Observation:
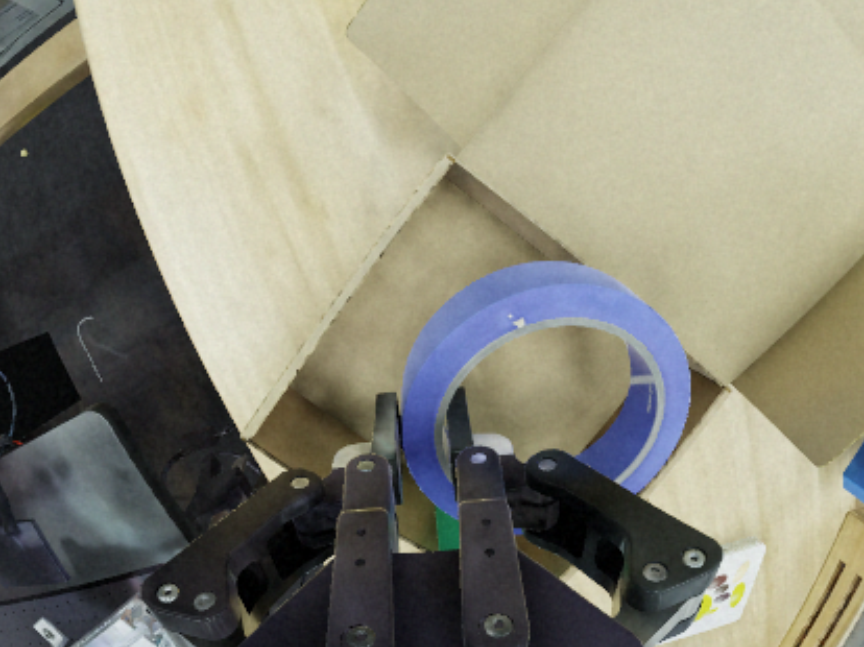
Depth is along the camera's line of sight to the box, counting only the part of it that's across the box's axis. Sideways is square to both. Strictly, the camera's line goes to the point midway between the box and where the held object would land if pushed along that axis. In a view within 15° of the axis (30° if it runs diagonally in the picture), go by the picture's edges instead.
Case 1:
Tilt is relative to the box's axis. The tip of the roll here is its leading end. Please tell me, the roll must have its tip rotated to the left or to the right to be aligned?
To the left.
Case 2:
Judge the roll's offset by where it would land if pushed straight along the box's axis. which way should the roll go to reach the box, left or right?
left
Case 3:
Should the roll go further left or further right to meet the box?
left
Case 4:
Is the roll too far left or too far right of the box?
right
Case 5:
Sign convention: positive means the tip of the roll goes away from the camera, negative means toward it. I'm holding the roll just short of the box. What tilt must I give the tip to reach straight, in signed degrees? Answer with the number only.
8
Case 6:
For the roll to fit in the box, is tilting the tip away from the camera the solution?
Yes
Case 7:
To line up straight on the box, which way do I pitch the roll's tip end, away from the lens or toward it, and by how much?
Away from the lens, 8°
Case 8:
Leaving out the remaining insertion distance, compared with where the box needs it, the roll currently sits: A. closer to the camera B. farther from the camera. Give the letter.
A
